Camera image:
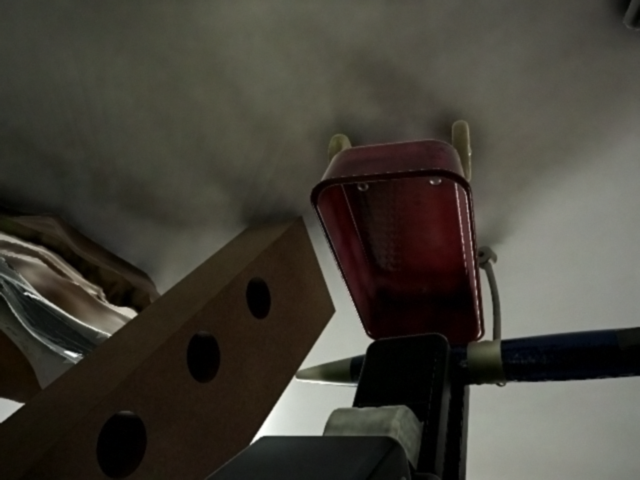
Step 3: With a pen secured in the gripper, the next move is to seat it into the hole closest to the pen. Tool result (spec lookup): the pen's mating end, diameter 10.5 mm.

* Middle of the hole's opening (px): x=204, y=356
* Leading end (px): x=297, y=375
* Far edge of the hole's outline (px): x=220, y=356
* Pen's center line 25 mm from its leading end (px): x=376, y=370
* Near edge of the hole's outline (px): x=186, y=357
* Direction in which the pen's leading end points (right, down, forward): [-0.88, 0.17, 0.44]
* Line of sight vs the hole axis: 50°
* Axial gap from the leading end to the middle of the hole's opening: 30.3 mm
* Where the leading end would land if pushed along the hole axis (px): x=214, y=381
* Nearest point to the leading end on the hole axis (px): x=286, y=348
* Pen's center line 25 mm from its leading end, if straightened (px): x=376, y=370
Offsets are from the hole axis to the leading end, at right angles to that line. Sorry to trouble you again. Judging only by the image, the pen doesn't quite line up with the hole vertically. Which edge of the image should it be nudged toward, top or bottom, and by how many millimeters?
Top, 7.9 mm
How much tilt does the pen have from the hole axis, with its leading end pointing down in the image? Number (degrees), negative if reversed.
0
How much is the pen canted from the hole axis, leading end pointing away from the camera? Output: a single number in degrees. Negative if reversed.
0
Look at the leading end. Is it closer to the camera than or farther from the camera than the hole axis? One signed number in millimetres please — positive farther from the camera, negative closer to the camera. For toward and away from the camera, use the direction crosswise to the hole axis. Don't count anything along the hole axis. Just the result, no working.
+4.8
